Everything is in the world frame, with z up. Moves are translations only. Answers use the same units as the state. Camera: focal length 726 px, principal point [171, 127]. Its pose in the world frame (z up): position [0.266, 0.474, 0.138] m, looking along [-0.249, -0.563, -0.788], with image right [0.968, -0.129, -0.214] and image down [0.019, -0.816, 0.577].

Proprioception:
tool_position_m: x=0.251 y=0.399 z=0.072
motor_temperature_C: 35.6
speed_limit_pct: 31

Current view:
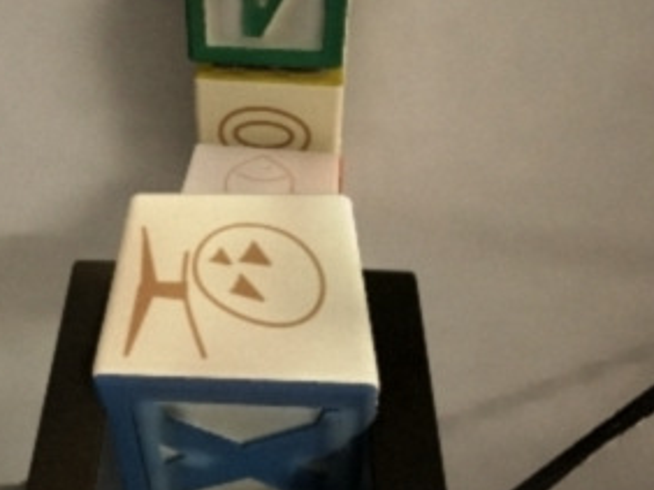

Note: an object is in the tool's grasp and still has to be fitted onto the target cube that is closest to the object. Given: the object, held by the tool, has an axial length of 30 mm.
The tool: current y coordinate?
0.399
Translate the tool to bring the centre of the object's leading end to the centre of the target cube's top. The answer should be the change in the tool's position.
x=-0.002 y=-0.005 z=-0.047
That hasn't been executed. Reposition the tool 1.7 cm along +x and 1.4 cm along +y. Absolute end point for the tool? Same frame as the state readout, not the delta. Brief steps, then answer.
Now at x=0.251 y=0.399 z=0.072
Move by x=0.017 y=0.014 z=0.000
x: 0.251 + 0.017 = 0.268
y: 0.399 + 0.014 = 0.413
z: 0.072 + 0.000 = 0.072
So: x=0.268 y=0.413 z=0.072
